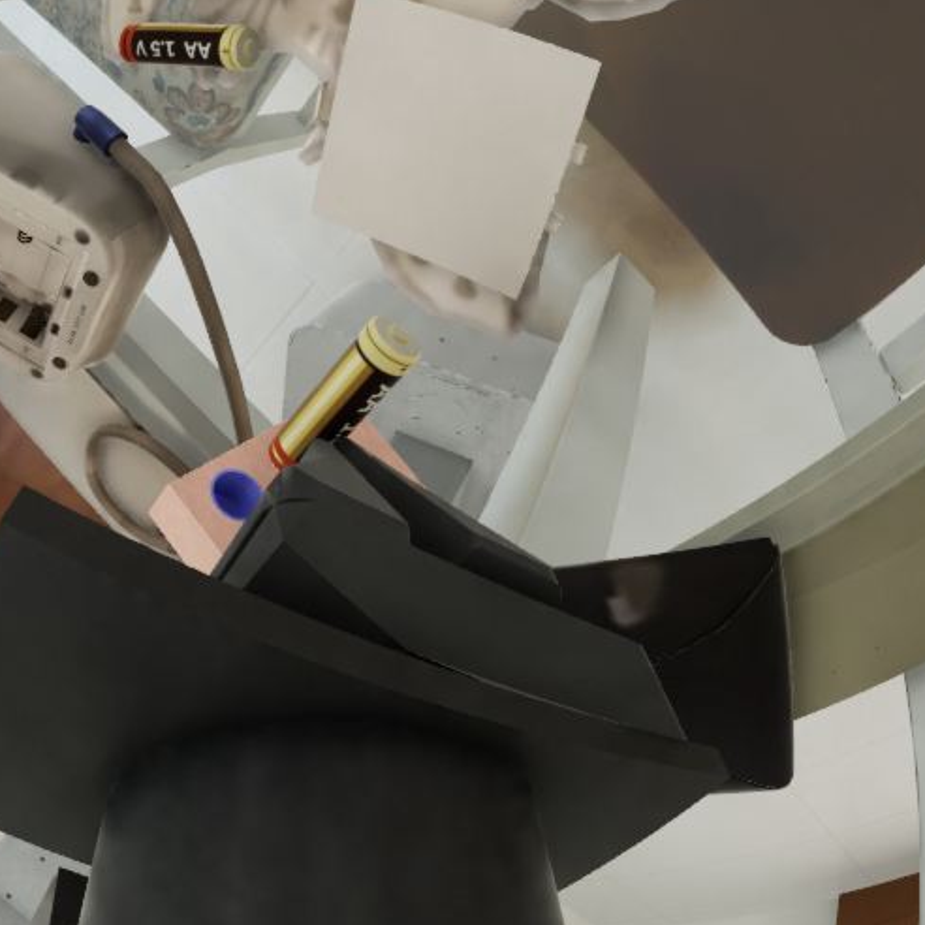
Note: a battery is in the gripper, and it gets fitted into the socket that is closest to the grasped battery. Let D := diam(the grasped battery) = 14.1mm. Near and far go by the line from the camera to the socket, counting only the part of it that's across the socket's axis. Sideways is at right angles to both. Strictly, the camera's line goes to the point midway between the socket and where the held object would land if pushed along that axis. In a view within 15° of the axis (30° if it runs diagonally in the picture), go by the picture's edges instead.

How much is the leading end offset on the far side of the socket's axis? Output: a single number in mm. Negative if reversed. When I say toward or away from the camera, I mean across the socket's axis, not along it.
3.9
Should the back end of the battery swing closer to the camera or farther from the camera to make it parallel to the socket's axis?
closer
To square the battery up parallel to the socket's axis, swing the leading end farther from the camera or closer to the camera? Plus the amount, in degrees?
farther, 7°
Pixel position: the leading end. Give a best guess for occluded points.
[289, 459]
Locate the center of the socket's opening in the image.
[237, 494]
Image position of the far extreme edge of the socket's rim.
[251, 479]
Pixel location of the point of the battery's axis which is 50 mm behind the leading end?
[400, 332]
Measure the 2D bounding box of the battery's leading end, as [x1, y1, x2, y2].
[266, 438, 312, 481]
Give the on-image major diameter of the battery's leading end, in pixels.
53 px
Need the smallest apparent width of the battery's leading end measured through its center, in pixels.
34 px
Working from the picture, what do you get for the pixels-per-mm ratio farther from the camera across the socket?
2.7
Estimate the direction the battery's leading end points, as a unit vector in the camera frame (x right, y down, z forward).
[-0.53, 0.65, 0.55]
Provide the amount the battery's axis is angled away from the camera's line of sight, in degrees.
50°
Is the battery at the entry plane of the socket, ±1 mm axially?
no
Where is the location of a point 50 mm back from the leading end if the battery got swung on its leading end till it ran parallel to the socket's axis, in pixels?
[395, 346]
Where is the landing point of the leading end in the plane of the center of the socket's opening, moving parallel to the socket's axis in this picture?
[255, 496]
